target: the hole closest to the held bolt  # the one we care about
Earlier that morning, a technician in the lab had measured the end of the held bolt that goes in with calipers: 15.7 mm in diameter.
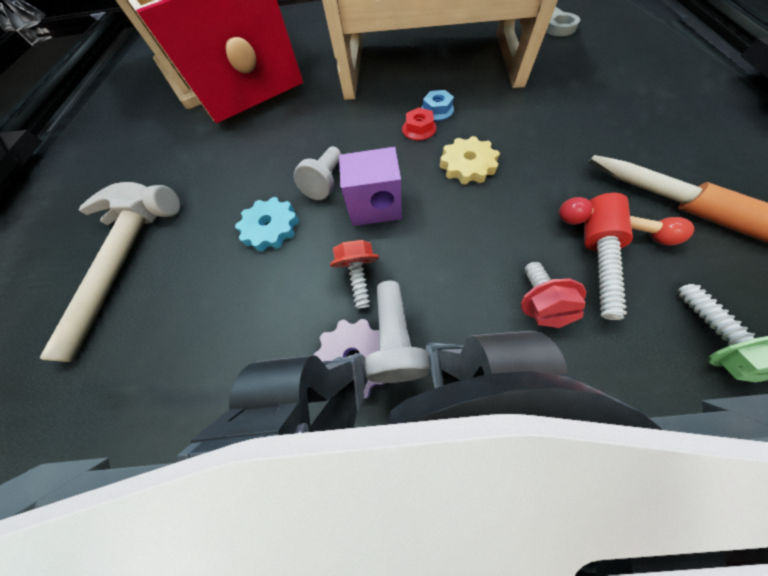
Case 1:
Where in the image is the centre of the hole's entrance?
(382, 200)

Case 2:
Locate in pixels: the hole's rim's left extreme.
(370, 201)

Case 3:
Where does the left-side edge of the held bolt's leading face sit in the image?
(376, 287)

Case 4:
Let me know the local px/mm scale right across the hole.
1.3

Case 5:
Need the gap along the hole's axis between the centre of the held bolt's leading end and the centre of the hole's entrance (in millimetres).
76 mm

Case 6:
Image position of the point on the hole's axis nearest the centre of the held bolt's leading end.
(394, 288)

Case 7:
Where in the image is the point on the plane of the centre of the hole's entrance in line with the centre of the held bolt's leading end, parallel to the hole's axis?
(377, 196)

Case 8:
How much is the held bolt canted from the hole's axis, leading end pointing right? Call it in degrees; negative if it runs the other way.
+0.2

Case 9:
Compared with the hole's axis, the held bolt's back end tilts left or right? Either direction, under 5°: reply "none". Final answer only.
none

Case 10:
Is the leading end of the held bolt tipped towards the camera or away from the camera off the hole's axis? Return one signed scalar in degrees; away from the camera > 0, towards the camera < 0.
+7.0

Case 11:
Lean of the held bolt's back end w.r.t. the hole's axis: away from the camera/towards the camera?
Towards

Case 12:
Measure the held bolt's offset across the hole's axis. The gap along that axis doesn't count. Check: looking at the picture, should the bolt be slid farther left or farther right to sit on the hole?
Farther right

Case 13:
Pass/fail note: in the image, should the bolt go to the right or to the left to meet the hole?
To the right

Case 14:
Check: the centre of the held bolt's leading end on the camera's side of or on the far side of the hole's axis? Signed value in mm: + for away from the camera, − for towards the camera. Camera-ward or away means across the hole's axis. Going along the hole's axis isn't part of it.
-4

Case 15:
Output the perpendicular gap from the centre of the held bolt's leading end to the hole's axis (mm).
6 mm
